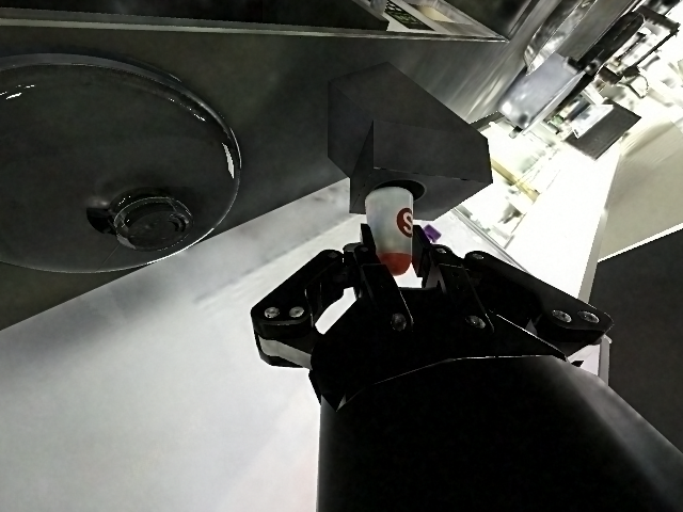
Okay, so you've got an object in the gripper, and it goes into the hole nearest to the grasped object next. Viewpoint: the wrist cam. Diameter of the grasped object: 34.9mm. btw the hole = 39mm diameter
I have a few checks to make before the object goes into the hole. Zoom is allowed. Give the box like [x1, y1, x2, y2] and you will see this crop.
[290, 140, 450, 300]
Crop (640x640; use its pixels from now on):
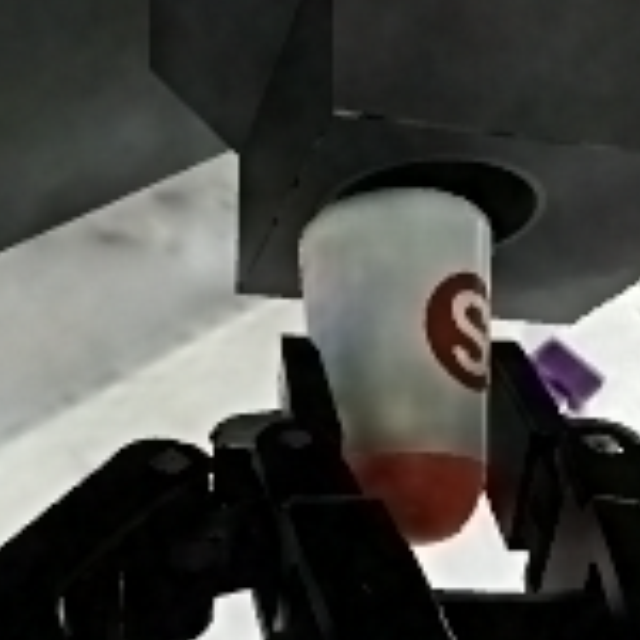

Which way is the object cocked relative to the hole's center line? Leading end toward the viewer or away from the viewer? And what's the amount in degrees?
Toward, 1.0°

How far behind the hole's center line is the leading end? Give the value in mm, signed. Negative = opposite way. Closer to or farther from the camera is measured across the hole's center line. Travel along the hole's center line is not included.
-3

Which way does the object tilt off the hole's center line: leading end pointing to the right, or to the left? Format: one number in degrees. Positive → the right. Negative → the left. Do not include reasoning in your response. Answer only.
-0.7
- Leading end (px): (392, 226)
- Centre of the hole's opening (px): (427, 215)
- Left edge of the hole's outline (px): (323, 224)
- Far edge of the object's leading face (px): (395, 263)
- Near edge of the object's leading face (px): (390, 183)
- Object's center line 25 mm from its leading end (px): (396, 354)
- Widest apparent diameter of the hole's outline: 215 px
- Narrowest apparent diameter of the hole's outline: 98 px
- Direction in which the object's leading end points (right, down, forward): [0.01, -0.98, 0.20]
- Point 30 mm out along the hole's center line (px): (431, 367)
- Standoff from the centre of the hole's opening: 3 mm
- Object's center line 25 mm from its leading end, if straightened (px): (394, 353)
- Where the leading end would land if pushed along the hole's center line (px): (392, 211)
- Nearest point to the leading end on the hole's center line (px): (427, 230)
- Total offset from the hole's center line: 7 mm
